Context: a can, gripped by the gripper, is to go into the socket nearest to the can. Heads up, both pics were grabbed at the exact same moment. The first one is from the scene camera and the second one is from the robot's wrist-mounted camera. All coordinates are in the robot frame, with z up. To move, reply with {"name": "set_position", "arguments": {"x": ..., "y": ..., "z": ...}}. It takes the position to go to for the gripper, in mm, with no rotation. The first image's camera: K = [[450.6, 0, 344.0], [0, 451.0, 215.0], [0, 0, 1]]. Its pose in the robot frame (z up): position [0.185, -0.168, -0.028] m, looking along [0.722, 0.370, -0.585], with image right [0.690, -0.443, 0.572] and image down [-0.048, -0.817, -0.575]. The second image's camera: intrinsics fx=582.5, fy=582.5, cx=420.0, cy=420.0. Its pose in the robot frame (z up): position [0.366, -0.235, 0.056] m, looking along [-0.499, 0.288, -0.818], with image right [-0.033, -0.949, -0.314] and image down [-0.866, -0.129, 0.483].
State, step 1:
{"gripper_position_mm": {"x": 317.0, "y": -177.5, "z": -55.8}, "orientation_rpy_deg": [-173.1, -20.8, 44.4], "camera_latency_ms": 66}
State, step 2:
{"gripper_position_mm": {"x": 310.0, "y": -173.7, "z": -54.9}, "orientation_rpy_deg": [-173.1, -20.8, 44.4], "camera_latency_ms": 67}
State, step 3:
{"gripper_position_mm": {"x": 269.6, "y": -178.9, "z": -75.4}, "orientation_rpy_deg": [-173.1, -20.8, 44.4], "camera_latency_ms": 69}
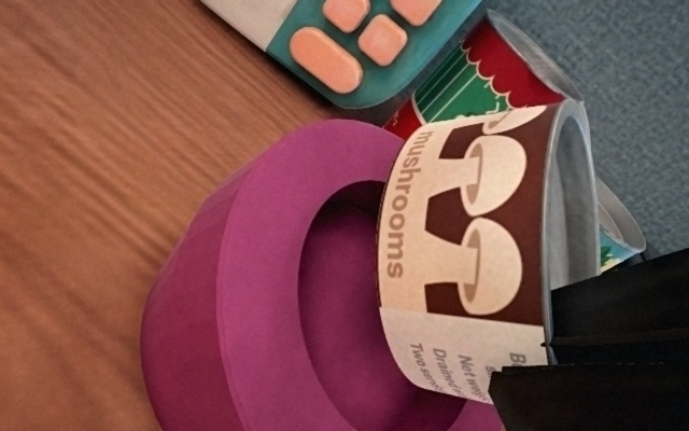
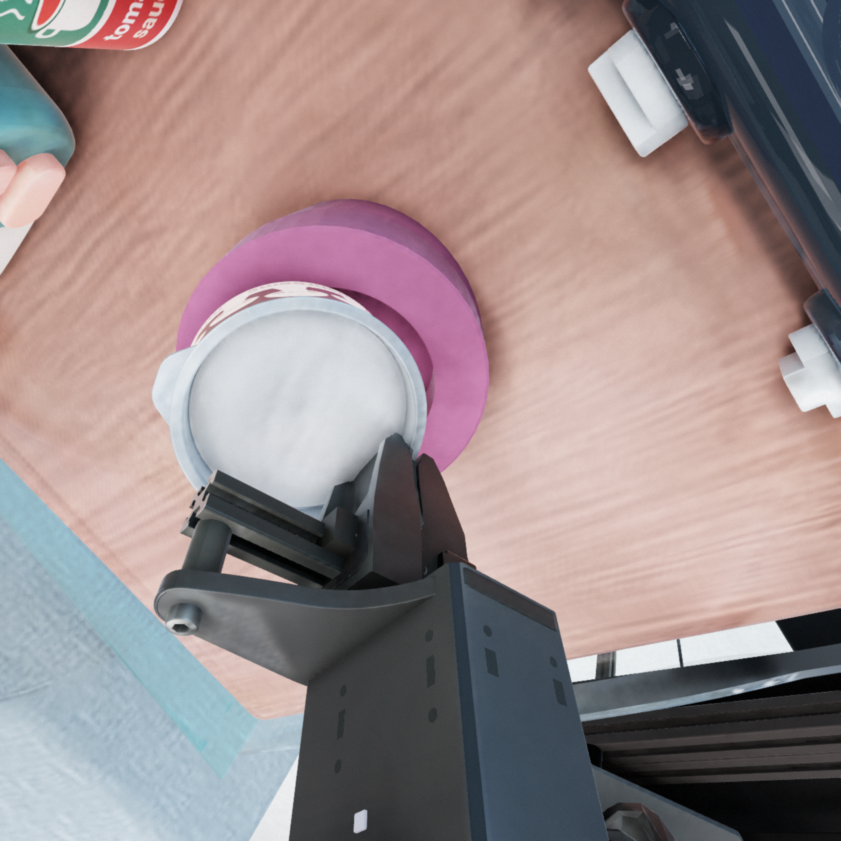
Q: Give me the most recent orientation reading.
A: [-173.1, -20.8, 44.4]

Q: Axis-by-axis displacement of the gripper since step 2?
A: {"x": -40.4, "y": -5.2, "z": -20.5}

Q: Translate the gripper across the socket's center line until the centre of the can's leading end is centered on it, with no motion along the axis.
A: {"name": "set_position", "arguments": {"x": 263.8, "y": -188.2, "z": -78.6}}
